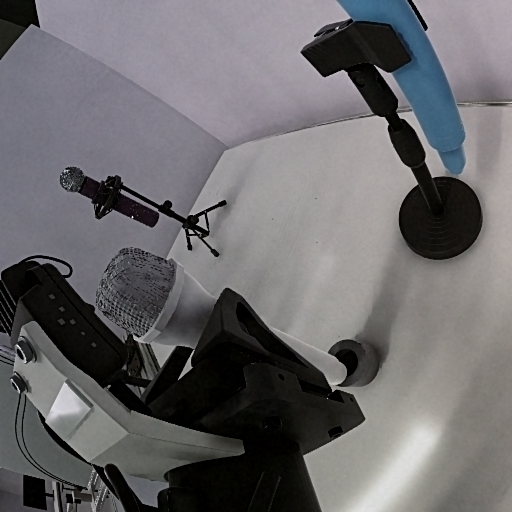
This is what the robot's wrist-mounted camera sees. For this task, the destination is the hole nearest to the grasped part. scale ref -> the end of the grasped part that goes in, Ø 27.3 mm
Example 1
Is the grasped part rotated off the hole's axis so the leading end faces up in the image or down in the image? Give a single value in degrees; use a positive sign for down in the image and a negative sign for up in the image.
5
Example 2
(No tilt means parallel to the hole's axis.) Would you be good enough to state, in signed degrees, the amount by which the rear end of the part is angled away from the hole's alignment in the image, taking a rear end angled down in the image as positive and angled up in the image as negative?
-5°
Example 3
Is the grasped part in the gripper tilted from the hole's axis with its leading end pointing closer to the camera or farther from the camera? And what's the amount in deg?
0 deg
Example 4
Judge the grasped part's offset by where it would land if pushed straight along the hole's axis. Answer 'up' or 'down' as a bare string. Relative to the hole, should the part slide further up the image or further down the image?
up
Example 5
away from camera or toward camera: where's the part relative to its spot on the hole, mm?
away from camera, 4.0 mm
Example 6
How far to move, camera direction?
4.0 mm toward the camera.
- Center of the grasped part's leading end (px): x=337, y=373
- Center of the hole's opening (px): x=344, y=362
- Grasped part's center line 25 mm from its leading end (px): x=325, y=369
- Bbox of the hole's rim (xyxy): [332, 348, 357, 377]
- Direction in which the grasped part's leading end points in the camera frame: [0.69, 0.48, 0.54]
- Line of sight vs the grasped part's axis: 30 deg
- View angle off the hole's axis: 28 deg
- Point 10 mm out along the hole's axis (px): x=340, y=362
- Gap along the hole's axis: 4.3 mm
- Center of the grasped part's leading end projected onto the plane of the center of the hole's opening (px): x=339, y=373
